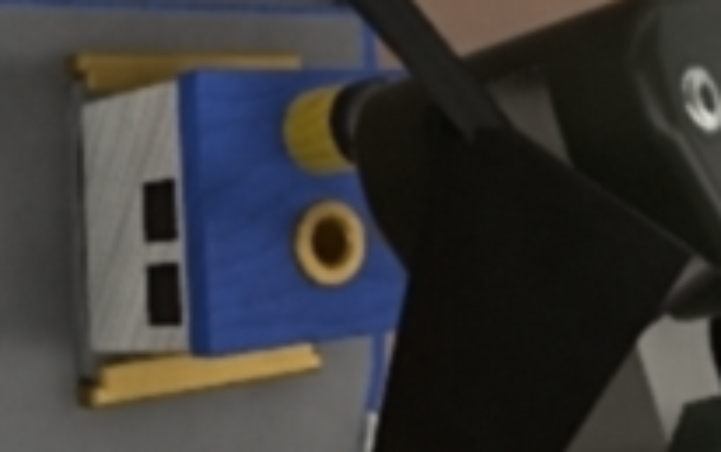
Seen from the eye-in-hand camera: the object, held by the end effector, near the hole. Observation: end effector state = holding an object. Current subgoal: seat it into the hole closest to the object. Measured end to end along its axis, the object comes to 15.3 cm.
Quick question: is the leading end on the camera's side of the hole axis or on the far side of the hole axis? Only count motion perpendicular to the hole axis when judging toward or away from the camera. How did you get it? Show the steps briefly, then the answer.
Leading end at (381, 227), hole at (332, 242)
Gap along the axis ≈ 10.5 mm
Pushed straight in, it lands at (348, 231)
Its miss has a component of 17.4 px away from the camera
Scale that way ≈ 4.03 px/mm
Offset = 17.4 / 4.03 = 4.3 mm
Final answer: far side
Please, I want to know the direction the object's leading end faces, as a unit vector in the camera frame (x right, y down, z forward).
[-0.67, 0.22, 0.71]
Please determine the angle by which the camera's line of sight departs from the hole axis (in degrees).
37
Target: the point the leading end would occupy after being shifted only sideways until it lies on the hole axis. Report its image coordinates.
(364, 239)
